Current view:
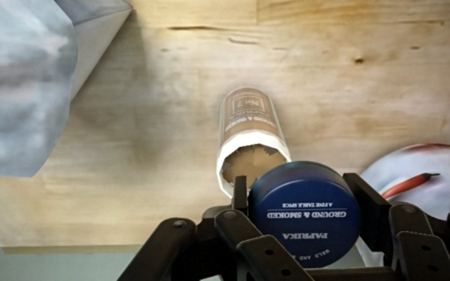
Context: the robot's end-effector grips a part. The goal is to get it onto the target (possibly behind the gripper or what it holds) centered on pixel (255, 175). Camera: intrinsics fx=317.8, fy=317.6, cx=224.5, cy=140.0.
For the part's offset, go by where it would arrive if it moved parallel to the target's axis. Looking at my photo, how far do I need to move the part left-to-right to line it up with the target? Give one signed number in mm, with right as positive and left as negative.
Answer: -18.5 mm
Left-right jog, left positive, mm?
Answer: 18.5 mm
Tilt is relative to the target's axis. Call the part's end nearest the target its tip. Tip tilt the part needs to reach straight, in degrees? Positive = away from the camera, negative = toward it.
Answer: -5°
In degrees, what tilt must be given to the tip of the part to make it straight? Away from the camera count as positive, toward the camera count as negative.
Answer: -5°
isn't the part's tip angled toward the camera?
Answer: no
